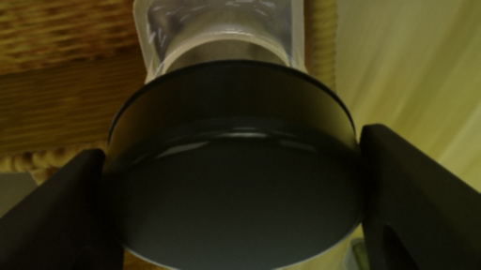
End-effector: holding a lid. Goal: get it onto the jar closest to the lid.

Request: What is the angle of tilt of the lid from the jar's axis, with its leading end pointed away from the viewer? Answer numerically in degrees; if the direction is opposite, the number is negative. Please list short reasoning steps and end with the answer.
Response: If it were straight, the lid would be seen about 43° from end-on
It's seen about 50° from end-on
Its rear end leans 50 - 43 = 7° away from the viewer, so its leading end points toward the viewer
=> -7
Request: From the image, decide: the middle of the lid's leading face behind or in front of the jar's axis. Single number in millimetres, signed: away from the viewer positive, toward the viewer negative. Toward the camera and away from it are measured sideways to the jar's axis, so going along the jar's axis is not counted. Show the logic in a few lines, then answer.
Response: Leading end at (233, 157), jar at (228, 107)
Gap along the axis ≈ 18.3 mm
Pushed straight on, it lands at (229, 101)
Its miss has a component of 5.6 px toward the viewer
Scale that way ≈ 3.72 px/mm
Offset = 5.6 / 3.72 = 1.5 mm
=> -1.5
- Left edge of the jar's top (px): (143, 112)
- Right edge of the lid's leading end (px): (352, 151)
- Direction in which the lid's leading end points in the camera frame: [-0.05, -0.73, 0.68]
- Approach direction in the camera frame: [-0.06, -0.63, 0.78]
